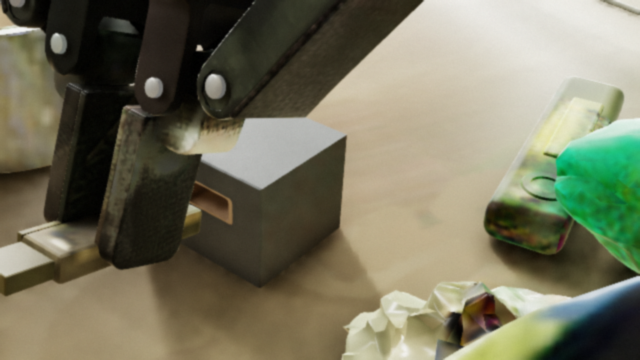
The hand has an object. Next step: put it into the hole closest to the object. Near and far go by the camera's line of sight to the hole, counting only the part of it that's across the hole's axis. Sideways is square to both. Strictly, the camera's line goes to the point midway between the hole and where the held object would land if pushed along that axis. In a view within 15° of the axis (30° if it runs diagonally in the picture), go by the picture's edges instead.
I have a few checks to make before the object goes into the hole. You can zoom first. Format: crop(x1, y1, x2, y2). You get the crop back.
crop(0, 50, 310, 360)
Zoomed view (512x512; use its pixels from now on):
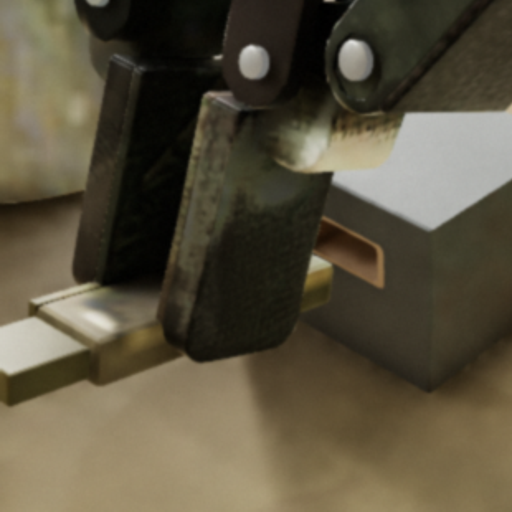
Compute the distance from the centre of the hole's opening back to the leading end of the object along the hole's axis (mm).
14.2 mm
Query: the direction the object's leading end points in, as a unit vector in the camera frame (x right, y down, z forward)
[0.58, -0.21, 0.79]
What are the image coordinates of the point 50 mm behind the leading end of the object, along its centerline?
(21, 357)
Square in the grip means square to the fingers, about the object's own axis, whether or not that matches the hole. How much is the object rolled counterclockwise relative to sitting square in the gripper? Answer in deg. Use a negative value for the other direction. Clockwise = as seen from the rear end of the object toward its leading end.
2.6
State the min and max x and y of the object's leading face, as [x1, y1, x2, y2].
[264, 229, 336, 303]
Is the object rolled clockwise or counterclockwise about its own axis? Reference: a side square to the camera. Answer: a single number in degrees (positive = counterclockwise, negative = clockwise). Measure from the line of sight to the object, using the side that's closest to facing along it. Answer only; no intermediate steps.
-33.2
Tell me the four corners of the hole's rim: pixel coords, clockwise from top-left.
(308, 211), (377, 246), (377, 283), (310, 248)
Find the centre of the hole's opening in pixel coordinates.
(342, 247)
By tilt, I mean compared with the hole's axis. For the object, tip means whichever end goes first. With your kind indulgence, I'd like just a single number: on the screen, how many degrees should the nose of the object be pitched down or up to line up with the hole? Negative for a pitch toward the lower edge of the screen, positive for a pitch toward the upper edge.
+9.7°
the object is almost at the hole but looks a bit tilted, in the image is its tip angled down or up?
its tip is angled down.
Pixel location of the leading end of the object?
(299, 265)
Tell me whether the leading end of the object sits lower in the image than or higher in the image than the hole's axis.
Higher
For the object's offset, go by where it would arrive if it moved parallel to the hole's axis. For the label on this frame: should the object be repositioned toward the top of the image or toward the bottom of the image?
Bottom
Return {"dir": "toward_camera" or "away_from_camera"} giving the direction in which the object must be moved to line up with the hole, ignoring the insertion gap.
{"dir": "away_from_camera"}
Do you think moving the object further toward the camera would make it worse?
Yes
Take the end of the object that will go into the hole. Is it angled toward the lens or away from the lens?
Away from the lens
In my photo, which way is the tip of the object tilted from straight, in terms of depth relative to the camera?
Away from the camera
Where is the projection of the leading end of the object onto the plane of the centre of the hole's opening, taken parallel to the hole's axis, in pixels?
(361, 228)
